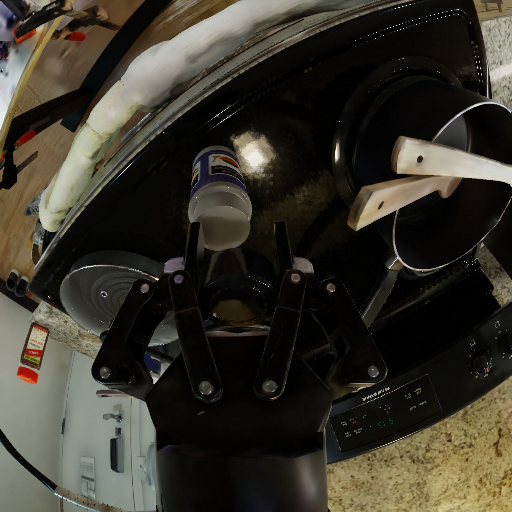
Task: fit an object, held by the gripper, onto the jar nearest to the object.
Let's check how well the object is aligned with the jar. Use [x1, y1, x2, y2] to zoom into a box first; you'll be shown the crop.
[160, 200, 310, 350]
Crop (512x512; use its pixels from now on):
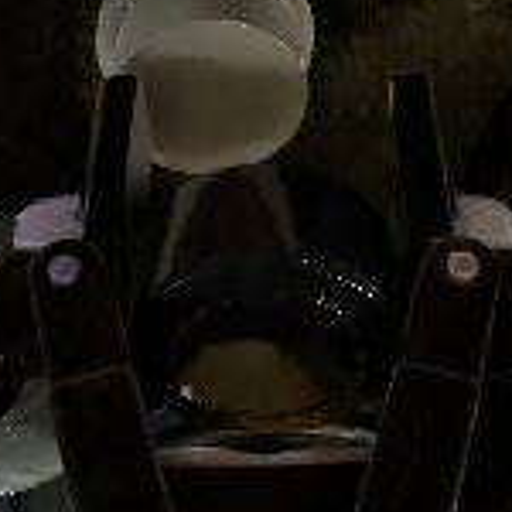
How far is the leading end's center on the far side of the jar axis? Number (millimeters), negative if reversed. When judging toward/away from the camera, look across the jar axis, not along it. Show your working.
Leading end at [264, 264], jar at [211, 102]
Gap along the axis ≈ 37.0 mm
Pushed straight on, it lands at [244, 128]
Its miss has a component of 29.4 px away from the camera
Scale that way ≈ 3.88 px/mm
Offset = 29.4 / 3.88 = 7.6 mm
Answer: 7.6
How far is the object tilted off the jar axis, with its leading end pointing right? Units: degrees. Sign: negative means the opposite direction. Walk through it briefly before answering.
Leading end at [264, 264]
20 mm back along its center line: [266, 353]
If it were straight, that would be at [279, 357]
The difference has a component of 12.0 px left
At about 6.34 px/mm, that's 12.0 / 6.34 = 1.9 mm
Its tail end leans asin(1.9 / 20) = 5° that way, so its leading end points right
Answer: 5
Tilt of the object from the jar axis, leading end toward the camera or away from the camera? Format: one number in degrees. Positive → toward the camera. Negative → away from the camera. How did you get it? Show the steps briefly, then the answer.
Leading end at [264, 264]
20 mm back along its center line: [266, 353]
If it were straight, that would be at [279, 357]
The difference has a component of 5.4 px toward the camera
At about 3.65 px/mm, that's 5.4 / 3.65 = 1.5 mm
Its tail end leans asin(1.5 / 20) = 4° that way, so its leading end points away from the camera
Answer: -4
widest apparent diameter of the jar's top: 195 px
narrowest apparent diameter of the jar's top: 154 px
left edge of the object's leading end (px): [137, 271]
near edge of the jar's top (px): [200, 20]
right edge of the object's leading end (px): [393, 255]
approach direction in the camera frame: [-0.16, -0.69, 0.71]
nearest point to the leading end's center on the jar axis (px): [225, 239]
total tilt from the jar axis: 7°
